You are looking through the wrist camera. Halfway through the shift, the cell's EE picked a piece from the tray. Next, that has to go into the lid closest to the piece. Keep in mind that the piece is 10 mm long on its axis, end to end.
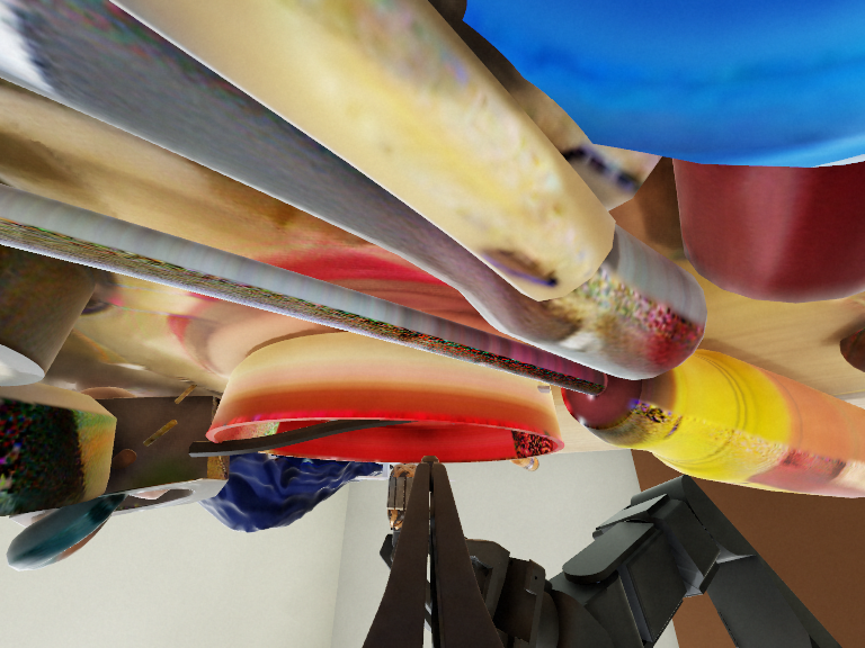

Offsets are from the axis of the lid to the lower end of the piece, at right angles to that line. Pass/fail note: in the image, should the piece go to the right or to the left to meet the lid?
To the left
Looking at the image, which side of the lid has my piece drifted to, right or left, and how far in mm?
Right, 11.9 mm
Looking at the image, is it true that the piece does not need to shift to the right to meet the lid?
Yes
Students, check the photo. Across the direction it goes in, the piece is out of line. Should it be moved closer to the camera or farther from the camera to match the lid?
Farther
